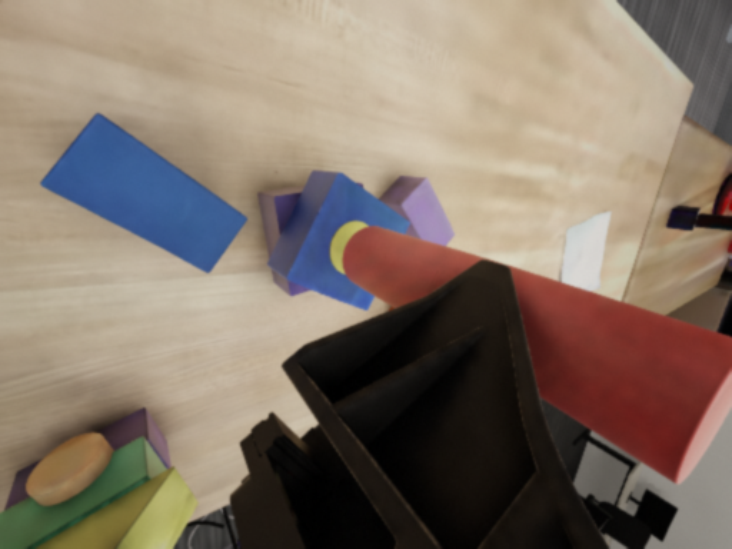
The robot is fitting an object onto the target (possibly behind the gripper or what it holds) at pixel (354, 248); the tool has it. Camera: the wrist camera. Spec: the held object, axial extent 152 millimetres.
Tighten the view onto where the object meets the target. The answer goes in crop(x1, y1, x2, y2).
crop(120, 70, 570, 520)
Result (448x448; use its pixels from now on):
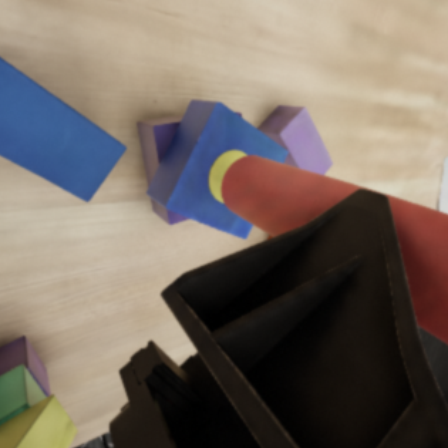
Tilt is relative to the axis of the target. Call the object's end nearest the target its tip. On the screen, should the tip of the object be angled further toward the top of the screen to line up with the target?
No
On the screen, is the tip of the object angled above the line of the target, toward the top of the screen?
Yes
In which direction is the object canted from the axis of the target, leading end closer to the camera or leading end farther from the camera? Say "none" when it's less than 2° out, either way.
Farther
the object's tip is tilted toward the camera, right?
no
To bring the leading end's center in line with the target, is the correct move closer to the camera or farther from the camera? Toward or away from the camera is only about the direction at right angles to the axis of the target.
Farther
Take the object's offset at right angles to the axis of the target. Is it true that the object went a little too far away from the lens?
No
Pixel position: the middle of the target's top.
(232, 177)
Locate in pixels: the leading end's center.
(248, 185)
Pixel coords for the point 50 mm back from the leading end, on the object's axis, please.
(303, 211)
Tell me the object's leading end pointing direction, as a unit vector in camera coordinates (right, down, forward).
[-0.52, -0.29, 0.80]
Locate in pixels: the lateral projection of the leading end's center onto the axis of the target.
(261, 189)
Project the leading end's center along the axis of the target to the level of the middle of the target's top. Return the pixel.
(220, 173)
